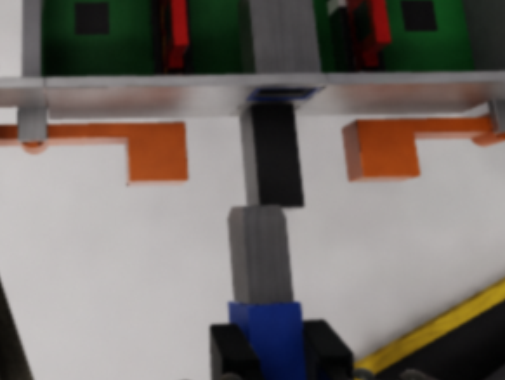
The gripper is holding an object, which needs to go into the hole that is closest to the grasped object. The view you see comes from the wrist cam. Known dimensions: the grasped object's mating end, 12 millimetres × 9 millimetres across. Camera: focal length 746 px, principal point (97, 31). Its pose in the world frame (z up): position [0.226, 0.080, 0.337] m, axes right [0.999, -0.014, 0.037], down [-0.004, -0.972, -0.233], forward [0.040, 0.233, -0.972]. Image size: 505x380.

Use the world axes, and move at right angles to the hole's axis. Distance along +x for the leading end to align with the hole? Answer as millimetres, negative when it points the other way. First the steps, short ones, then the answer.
Move right ≈ 9.6 mm, along [0.96, 0.02, 0.26]
Move to the far side ≈ -0.1 mm, along [0.26, -0.09, -0.96]
x: 9.6 × 0.96 + -0.1 × 0.26 = 9.2 mm
So: 9.2
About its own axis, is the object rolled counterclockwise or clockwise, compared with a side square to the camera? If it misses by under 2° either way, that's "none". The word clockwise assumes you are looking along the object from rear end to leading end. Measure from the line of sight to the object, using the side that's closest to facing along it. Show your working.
Across its leading end, its midline runs from (235, 206) to (275, 204)
Square to the camera, that would run from (233, 206) to (277, 204)
So it's rolled about 25° clockwise
So: clockwise
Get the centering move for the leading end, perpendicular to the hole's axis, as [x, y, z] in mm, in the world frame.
[9.3, 0.2, 2.6]
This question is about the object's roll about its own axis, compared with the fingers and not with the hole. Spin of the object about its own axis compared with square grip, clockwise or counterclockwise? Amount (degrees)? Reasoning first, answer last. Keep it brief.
Across its leading end, its midline runs from (235, 206) to (275, 204)
Square in the fingers, that would run from (233, 206) to (276, 204)
So it's rolled about 13° clockwise
So: 13° clockwise
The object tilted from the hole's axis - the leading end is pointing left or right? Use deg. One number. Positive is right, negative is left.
0
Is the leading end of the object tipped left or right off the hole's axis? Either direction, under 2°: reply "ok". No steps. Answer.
ok
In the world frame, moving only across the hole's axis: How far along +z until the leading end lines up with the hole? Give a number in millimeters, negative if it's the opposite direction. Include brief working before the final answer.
Move right ≈ 9.6 mm, along [0.96, 0.02, 0.26]
Move to the far side ≈ -0.1 mm, along [0.26, -0.09, -0.96]
z: 9.6 × 0.26 + -0.1 × -0.96 = 2.6 mm
So: 2.6
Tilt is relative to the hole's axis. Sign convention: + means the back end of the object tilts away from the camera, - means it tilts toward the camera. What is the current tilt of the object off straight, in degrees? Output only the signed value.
+5
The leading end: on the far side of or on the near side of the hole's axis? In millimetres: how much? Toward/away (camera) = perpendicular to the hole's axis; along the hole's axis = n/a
0.1 mm to the far side
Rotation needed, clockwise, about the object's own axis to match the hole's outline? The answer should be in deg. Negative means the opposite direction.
-11
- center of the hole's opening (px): (283, 94)
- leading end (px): (255, 205)
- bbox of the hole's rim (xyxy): [254, 89, 314, 98]
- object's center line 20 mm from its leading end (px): (262, 288)
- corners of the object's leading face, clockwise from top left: (228, 206), (241, 206), (282, 204), (268, 205)
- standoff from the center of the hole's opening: 28.2 mm
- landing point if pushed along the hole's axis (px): (246, 96)
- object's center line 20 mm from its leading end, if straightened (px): (262, 289)
